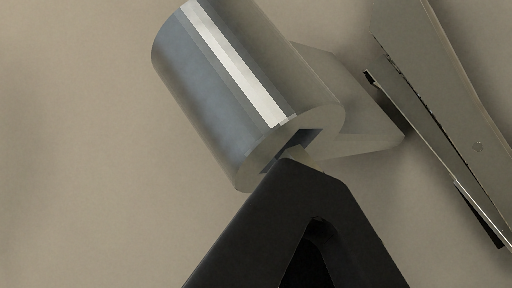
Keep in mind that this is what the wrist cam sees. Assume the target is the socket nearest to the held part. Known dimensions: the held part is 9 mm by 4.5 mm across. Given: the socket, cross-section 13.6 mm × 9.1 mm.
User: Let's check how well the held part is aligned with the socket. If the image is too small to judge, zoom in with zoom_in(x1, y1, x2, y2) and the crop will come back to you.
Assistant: zoom_in(190, 100, 350, 260)
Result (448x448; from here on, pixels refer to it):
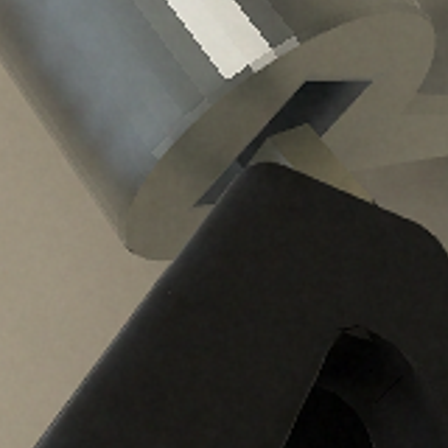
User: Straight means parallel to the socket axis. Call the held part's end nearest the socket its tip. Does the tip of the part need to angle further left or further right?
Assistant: Further right
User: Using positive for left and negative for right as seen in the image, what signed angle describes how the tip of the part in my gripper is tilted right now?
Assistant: 3°
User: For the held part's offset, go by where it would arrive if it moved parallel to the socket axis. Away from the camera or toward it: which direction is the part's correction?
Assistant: Away from the camera.
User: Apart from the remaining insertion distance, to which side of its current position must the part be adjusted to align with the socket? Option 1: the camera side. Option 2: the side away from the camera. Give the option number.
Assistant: 2
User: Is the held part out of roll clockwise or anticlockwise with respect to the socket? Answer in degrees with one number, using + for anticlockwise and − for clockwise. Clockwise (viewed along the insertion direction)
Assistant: 11
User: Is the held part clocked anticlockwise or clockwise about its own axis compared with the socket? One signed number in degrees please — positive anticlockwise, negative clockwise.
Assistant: 11
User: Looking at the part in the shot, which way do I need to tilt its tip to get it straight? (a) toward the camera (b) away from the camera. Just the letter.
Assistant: b
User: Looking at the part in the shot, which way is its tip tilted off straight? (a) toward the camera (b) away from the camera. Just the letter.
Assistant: a
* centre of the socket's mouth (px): (283, 143)
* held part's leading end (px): (257, 170)
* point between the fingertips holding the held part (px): (296, 252)
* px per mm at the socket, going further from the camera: 4.8
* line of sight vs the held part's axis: 74°
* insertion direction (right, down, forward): [-0.54, -0.74, 0.40]
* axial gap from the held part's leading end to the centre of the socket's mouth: 1.8 mm
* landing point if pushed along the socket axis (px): (243, 152)
